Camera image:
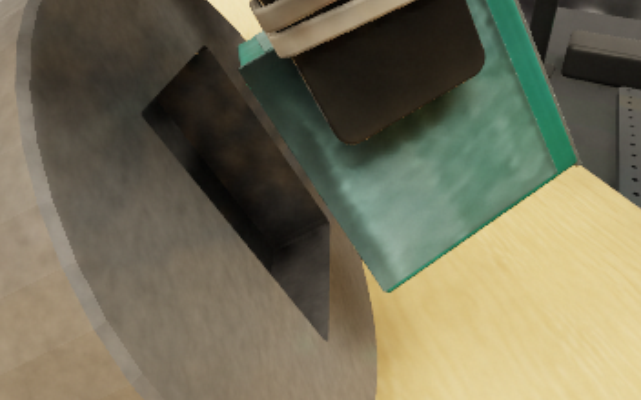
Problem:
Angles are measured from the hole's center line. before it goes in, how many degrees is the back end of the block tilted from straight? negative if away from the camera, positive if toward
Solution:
-14°
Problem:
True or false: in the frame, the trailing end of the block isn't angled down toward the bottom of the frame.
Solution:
True
